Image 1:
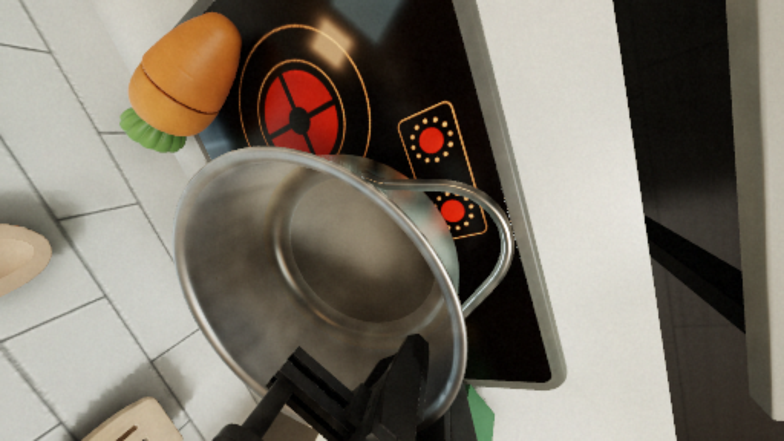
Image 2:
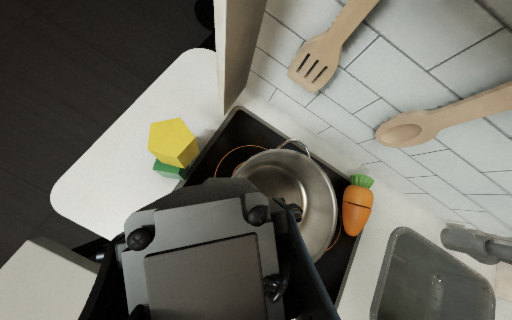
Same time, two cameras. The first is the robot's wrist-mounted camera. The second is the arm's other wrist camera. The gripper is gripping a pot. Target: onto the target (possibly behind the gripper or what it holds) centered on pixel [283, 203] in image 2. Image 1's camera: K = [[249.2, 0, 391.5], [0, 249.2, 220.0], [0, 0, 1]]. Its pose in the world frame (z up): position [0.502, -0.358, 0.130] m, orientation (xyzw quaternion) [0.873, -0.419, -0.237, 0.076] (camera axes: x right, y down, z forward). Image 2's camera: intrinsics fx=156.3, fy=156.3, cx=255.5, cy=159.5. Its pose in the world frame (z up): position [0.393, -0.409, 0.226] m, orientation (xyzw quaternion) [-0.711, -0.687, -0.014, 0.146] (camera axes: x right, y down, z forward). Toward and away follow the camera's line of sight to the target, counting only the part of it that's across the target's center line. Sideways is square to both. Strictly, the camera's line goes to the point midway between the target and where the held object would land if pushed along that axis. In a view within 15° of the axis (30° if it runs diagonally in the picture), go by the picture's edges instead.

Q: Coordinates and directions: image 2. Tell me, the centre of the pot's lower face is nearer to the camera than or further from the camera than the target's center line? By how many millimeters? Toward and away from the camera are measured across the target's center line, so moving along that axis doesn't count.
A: 27 mm nearer
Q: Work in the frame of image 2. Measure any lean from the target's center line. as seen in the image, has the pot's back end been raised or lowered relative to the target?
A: it's been lowered.
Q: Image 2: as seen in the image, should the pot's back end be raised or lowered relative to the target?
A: it should be raised.
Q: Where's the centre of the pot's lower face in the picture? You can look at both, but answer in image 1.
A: [357, 255]
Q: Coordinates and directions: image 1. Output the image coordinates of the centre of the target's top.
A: [342, 209]
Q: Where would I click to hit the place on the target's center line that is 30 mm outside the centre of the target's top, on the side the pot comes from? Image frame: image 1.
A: [311, 226]
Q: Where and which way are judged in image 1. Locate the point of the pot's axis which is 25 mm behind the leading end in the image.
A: [333, 279]
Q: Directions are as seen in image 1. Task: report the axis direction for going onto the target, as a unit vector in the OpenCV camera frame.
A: [0.35, -0.33, 0.88]
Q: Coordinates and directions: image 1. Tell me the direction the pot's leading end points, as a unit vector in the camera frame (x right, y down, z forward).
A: [0.32, -0.32, 0.89]
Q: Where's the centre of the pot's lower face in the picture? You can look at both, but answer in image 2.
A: [269, 202]
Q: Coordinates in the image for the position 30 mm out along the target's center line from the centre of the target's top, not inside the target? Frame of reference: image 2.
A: [292, 205]
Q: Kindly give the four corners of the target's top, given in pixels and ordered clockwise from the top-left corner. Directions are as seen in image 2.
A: [239, 107], [370, 195], [332, 311], [161, 215]
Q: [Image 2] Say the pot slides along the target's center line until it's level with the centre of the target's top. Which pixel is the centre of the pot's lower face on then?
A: [265, 201]
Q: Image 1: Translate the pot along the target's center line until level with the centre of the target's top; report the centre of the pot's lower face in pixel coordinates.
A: [371, 242]
